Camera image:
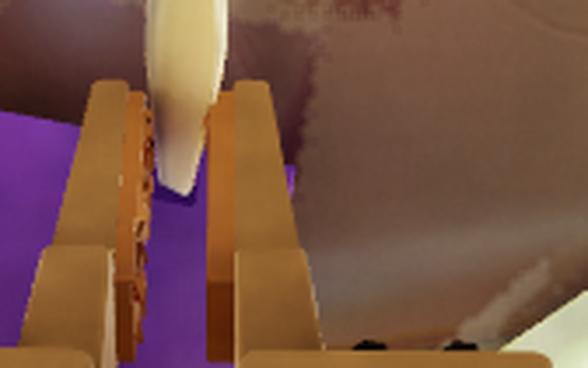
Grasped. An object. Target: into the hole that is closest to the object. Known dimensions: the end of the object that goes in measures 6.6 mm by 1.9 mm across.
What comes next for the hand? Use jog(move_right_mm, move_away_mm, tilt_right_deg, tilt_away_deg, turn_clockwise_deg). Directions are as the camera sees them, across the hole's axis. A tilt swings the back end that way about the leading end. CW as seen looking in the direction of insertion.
jog(-1.3, 8.4, -2, -2, -16)
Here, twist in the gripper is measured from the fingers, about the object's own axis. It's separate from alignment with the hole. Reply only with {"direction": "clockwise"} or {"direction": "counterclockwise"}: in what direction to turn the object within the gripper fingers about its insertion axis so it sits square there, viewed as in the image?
{"direction": "counterclockwise"}
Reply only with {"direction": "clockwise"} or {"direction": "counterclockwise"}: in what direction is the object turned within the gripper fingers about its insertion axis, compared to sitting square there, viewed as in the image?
{"direction": "clockwise"}
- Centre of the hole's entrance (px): [165, 185]
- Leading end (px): [174, 184]
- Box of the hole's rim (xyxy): [128, 164, 201, 207]
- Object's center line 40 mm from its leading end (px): [187, 6]
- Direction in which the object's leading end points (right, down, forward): [-0.03, 0.57, 0.82]
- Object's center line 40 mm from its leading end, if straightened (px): [177, 15]
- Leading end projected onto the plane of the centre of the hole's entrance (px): [173, 239]
